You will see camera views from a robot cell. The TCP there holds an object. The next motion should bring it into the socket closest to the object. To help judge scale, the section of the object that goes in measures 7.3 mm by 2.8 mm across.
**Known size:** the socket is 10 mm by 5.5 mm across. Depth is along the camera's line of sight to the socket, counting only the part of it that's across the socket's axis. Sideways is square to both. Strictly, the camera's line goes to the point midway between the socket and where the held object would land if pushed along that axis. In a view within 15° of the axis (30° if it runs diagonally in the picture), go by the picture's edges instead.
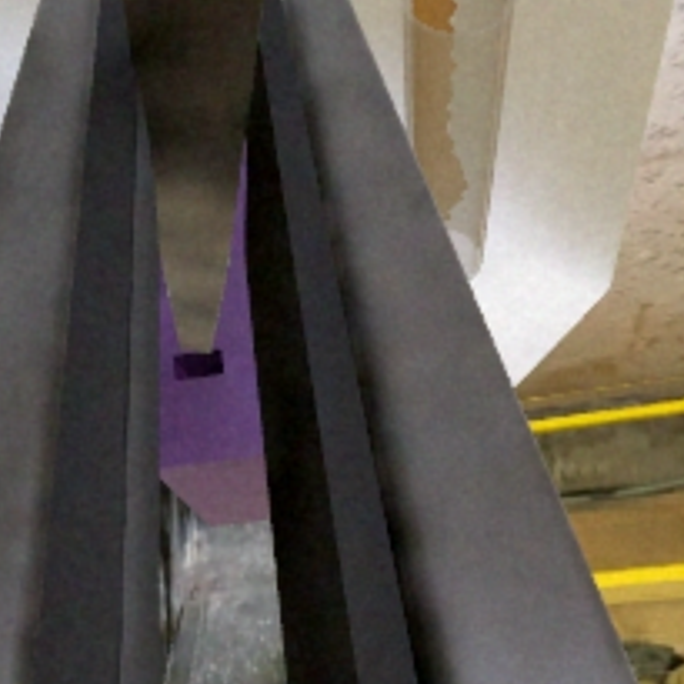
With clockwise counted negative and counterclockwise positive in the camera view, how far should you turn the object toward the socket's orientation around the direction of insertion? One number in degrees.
+14°
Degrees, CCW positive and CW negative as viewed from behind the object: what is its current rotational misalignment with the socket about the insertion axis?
-14°
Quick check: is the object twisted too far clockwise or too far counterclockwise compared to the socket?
clockwise
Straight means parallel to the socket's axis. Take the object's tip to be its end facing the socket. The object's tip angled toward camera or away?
away
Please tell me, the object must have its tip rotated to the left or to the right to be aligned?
To the right.
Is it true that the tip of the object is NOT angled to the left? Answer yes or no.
no
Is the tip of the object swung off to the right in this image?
No.
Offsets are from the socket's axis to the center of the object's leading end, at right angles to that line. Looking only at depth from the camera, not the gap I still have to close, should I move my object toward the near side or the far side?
Toward the far side.
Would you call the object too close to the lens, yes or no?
Yes
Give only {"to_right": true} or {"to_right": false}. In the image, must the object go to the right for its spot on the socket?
{"to_right": false}
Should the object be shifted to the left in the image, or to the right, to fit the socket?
It should be shifted to the left.
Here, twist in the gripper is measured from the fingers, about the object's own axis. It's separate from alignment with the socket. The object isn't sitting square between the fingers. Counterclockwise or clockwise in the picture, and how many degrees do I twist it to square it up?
Counterclockwise, 11°
